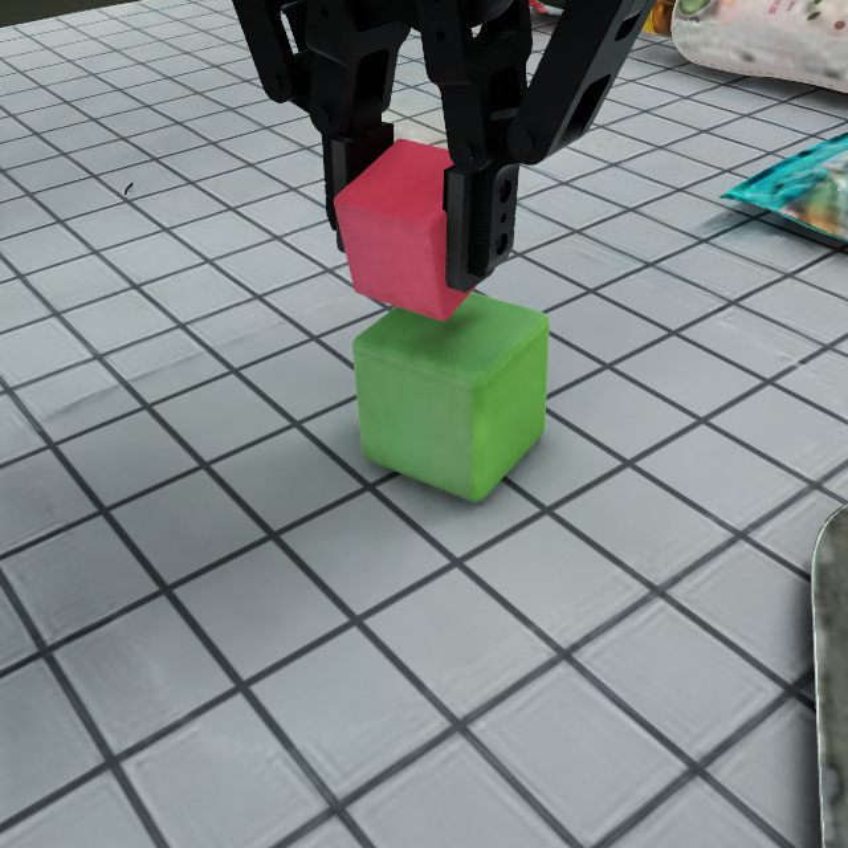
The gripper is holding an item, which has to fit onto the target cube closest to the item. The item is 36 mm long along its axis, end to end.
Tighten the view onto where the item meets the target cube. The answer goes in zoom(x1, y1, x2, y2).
zoom(250, 50, 620, 420)
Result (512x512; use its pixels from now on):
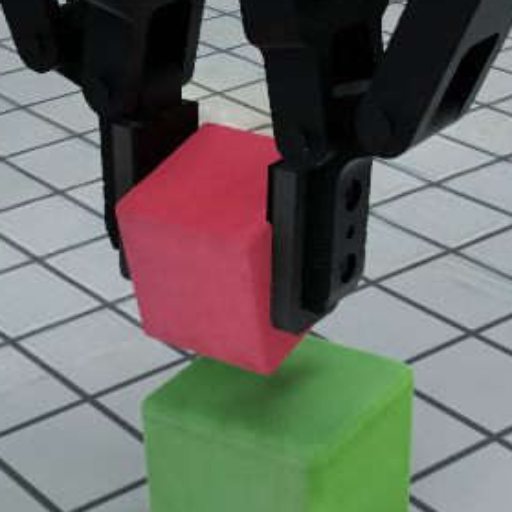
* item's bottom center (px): (247, 311)
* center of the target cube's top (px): (278, 379)
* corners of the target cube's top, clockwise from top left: (139, 397), (248, 314), (414, 361), (313, 455)
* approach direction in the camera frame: [0.04, 0.80, 0.60]
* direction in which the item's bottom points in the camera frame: [0.13, 0.67, 0.73]
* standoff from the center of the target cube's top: 16.8 mm
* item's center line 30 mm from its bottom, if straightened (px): (242, 188)
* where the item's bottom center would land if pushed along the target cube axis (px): (249, 374)
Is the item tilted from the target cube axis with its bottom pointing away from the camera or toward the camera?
away
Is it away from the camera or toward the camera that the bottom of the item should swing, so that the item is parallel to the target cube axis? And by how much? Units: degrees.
toward, 11°
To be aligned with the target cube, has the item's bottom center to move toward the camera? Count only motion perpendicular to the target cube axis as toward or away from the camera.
yes
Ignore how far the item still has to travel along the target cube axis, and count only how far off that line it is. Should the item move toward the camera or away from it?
toward
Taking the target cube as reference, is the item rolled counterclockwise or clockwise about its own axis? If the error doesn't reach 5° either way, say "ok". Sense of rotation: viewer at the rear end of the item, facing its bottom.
ok
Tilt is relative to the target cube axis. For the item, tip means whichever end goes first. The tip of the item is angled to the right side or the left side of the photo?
It is angled to the right side.
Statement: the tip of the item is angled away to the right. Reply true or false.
true
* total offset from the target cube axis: 7.4 mm
